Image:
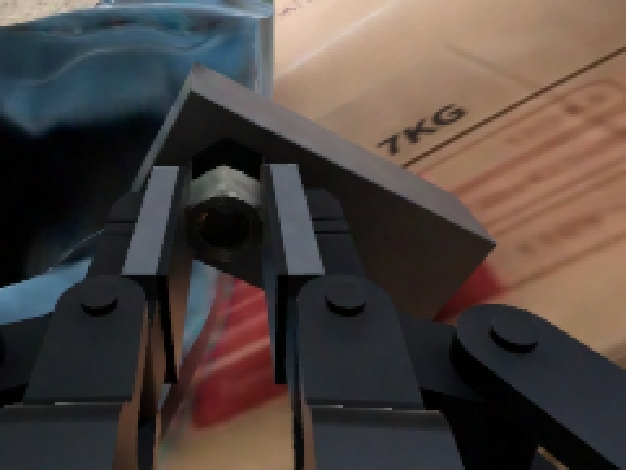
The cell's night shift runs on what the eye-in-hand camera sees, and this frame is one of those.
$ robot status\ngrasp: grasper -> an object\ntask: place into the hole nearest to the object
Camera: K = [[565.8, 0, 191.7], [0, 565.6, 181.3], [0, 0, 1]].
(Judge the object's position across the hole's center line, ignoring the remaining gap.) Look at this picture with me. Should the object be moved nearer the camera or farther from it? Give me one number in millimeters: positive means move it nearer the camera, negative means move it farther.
-2 mm

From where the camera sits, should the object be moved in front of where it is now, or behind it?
behind

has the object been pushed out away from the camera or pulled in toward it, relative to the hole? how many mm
pulled in toward the camera, 2 mm
